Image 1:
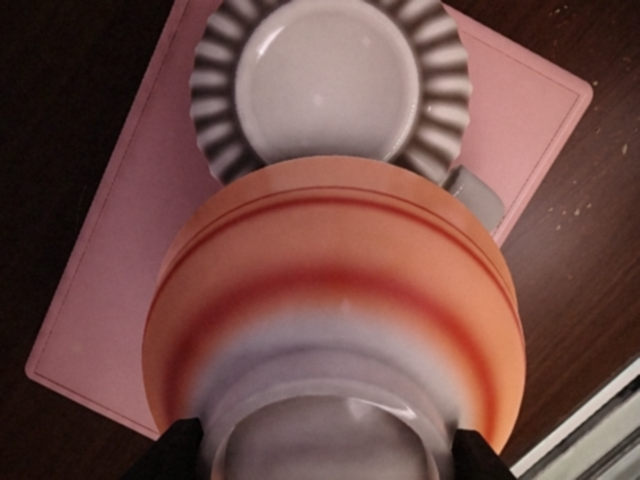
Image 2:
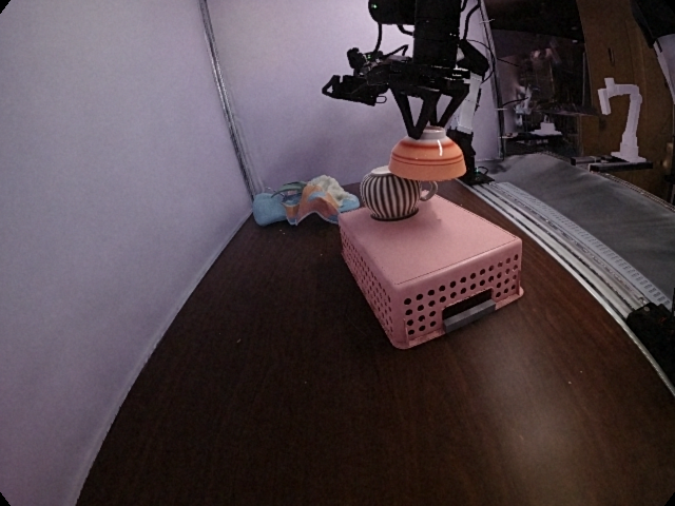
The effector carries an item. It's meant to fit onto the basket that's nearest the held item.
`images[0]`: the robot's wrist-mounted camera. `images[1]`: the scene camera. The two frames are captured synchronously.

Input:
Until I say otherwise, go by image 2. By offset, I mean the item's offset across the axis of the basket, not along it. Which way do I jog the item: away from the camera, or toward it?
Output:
toward
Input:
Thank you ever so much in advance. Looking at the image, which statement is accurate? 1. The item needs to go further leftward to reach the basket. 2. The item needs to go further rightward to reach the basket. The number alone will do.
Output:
1
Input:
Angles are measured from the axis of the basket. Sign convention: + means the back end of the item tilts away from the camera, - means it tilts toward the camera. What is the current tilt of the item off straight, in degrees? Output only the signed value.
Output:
-4
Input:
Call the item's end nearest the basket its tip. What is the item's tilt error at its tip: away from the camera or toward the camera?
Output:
The tip is off by 4° away from the camera.
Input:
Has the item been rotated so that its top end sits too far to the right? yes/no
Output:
yes
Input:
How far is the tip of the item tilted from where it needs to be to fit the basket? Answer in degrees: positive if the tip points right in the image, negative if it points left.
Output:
-6°
